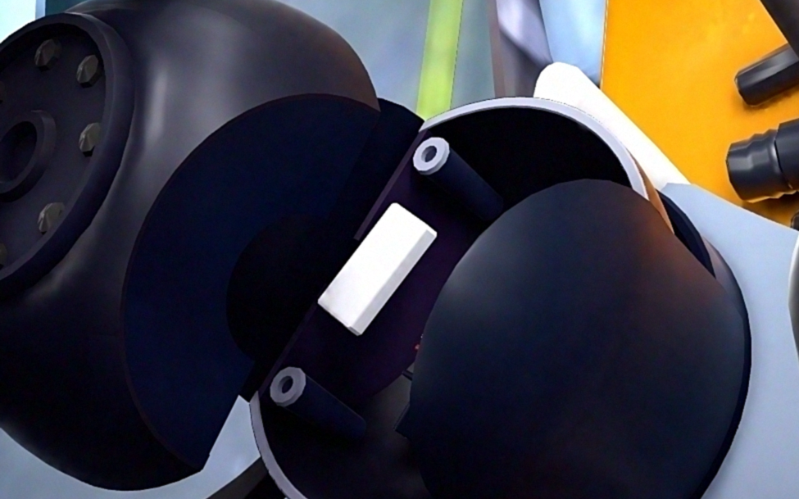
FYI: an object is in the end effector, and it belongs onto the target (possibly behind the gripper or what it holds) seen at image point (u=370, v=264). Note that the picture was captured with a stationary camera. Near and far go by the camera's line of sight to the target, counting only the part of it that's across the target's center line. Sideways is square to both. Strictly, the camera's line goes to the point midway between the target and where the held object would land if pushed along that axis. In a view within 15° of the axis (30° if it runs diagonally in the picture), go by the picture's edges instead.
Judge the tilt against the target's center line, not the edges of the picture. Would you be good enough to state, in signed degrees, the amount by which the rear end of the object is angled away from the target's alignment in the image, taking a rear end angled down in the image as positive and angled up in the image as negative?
+6°
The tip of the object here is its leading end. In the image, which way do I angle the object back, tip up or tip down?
Tip down
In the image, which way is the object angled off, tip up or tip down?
Tip up
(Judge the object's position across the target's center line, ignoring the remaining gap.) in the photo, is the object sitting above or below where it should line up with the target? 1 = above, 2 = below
2
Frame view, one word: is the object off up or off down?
down
